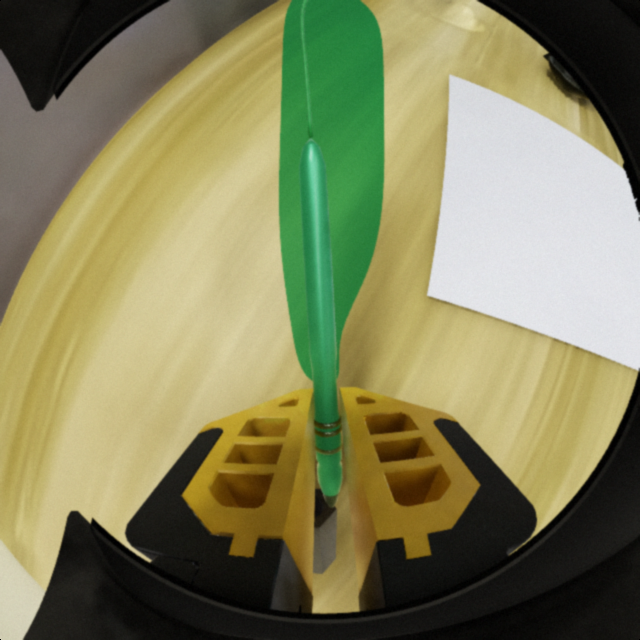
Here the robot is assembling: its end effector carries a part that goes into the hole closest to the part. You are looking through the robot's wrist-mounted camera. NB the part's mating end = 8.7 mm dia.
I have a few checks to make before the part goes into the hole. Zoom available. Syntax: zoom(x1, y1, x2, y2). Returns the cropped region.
zoom(300, 460, 420, 580)
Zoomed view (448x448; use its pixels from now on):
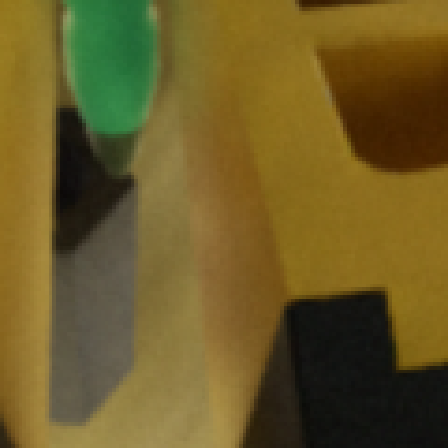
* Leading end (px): (118, 173)
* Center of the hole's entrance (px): (30, 174)
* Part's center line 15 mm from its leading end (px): (112, 69)
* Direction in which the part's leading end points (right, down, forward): [0.06, 0.98, 0.21]
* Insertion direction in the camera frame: [0.03, 0.93, 0.37]
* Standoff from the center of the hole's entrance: 3.2 mm
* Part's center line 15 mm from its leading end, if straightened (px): (118, 87)
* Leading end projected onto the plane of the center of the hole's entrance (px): (118, 189)
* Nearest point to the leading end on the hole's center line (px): (28, 157)
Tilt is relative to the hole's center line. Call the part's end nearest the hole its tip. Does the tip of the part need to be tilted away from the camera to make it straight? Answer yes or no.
yes
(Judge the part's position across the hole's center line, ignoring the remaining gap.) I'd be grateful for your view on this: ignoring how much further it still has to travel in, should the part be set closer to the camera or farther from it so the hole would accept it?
farther
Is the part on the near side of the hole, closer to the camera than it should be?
Yes
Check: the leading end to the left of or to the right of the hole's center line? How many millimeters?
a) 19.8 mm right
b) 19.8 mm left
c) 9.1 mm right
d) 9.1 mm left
c
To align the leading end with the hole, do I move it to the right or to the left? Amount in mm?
Left, 9.1 mm
